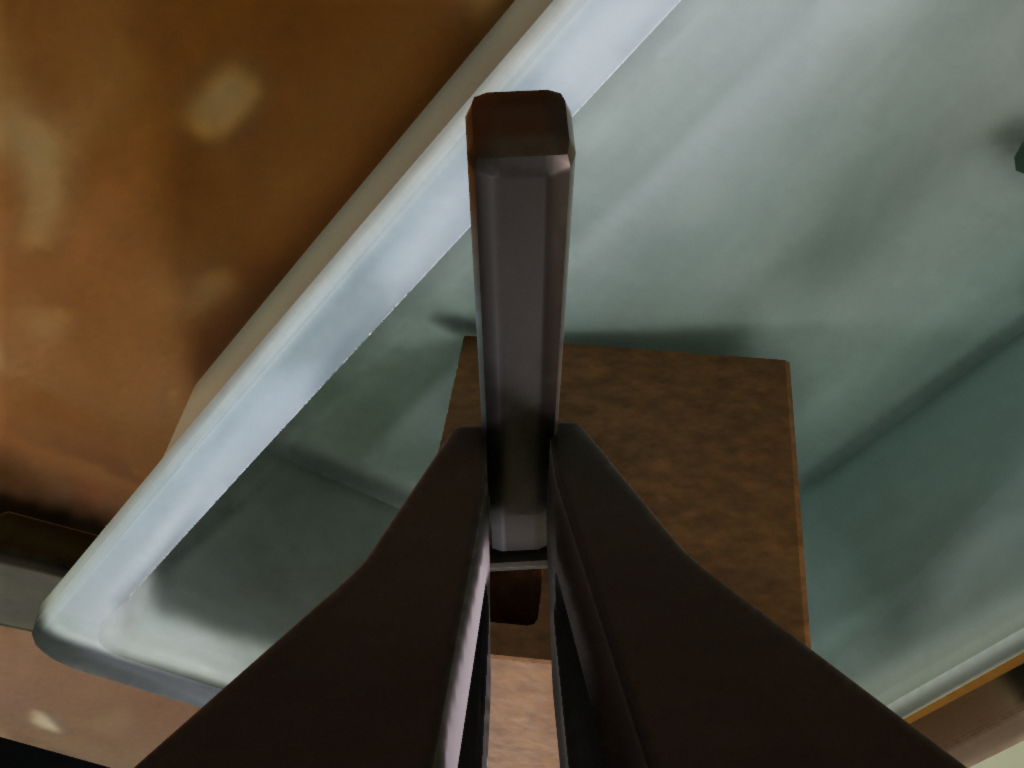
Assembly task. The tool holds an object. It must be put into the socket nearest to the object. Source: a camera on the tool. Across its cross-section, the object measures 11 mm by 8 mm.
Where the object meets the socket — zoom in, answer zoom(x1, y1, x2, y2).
zoom(190, 178, 780, 768)
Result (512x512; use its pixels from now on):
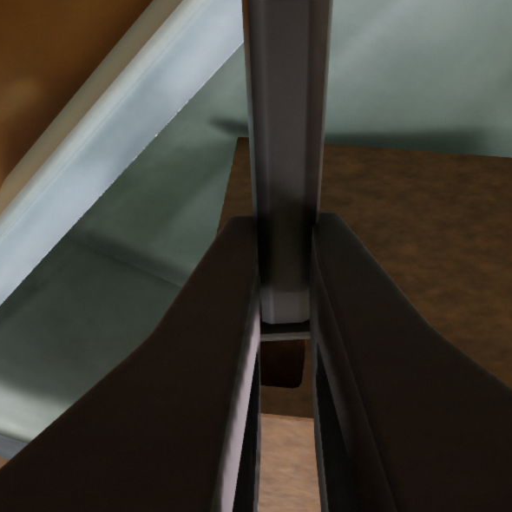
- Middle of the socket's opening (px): (261, 357)
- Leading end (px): (273, 314)
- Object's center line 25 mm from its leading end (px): (272, 227)
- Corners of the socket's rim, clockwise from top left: (223, 327), (307, 335), (300, 389), (213, 380)
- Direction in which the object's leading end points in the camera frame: [0.00, 0.50, 0.86]
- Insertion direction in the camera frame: [0.01, 0.72, 0.70]
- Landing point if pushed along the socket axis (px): (274, 377)
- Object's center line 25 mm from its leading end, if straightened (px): (271, 178)
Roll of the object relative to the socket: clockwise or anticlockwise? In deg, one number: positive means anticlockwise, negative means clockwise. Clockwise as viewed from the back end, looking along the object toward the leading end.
10
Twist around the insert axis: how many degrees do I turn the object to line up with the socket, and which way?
10°, clockwise
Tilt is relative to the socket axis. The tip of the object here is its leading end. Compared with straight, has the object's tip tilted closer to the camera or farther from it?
Farther from the camera.
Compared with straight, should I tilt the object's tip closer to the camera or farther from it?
Closer to the camera.
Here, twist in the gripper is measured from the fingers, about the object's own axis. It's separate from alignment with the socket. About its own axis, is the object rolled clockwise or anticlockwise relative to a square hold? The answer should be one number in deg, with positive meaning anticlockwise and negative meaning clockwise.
2
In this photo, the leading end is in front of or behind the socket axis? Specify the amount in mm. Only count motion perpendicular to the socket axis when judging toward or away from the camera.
3.5 mm in front
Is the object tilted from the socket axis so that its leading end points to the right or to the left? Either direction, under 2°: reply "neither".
neither
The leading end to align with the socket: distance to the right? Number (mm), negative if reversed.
-1.8
